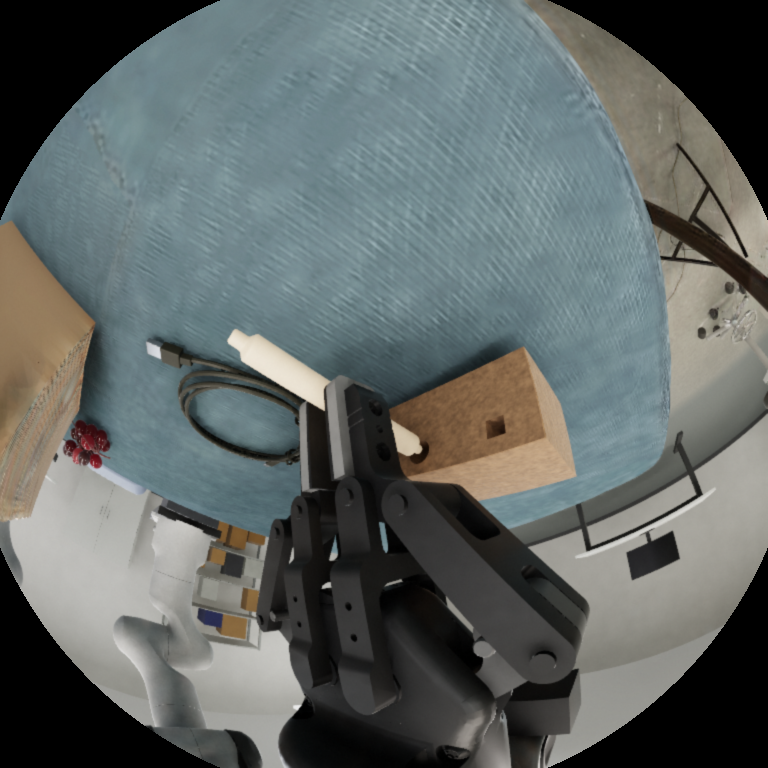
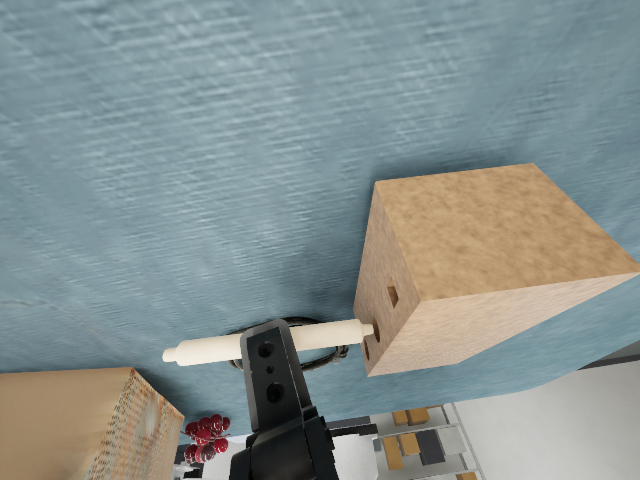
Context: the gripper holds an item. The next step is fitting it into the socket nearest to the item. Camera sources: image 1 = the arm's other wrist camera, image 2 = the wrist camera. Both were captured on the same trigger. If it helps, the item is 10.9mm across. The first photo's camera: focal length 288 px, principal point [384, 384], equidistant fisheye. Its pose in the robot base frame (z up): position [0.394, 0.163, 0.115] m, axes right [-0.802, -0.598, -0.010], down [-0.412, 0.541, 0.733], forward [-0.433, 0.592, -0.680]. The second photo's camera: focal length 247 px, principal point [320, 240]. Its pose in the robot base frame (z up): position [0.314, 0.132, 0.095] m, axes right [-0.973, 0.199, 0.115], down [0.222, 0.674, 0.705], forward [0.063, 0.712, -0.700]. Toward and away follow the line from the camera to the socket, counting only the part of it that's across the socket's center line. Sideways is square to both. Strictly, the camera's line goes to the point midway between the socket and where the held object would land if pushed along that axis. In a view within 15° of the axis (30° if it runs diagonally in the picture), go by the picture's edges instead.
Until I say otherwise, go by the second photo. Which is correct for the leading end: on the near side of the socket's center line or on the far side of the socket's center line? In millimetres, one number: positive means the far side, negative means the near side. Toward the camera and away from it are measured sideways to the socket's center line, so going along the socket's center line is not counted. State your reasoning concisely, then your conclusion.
The second photo: leading end at [372, 328], socket at [376, 329]
The first photo: leading end at [419, 450], socket at [419, 452]
Let g be the gap along the axis, d the offset away from the second photo's camera, and s the offset downward in the second photo
s ≈ -0.3 mm
In the second photo it looks 1.4 mm out along the axis: 0.98 g + 0.2 d = 1.4
In the first photo it looks 0.3 mm out along the axis: 0.72 g + 0.65 d - 0.23 s = 0.3
Solving: g = 1.8 mm, d = -1.6 mm
=> -1.6

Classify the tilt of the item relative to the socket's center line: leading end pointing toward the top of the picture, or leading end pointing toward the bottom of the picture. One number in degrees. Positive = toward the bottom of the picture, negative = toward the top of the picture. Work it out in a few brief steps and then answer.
Leading end at [372, 328]
50 mm back along its center line: [270, 341]
If it were straight, that would be at [270, 343]
The difference has a component of 1.3 px toward the top of the picture
At about 2.24 px/mm, that's 1.3 / 2.24 = 0.6 mm
Its back end leans asin(0.6 / 50) = 1° that way, so its leading end points toward the bottom of the picture
=> 1
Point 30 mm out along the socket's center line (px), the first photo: [375, 428]
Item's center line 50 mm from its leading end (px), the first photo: [339, 403]
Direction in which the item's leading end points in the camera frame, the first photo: [0.70, 0.50, 0.51]
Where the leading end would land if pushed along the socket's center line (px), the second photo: [376, 328]
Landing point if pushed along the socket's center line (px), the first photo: [421, 451]

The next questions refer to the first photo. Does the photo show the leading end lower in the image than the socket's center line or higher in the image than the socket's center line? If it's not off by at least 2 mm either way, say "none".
none

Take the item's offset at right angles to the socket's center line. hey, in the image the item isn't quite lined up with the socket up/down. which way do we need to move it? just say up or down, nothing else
down

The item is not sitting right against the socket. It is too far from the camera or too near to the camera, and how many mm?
Too near to the camera, by 1.4 mm.

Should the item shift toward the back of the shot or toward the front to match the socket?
Toward the back
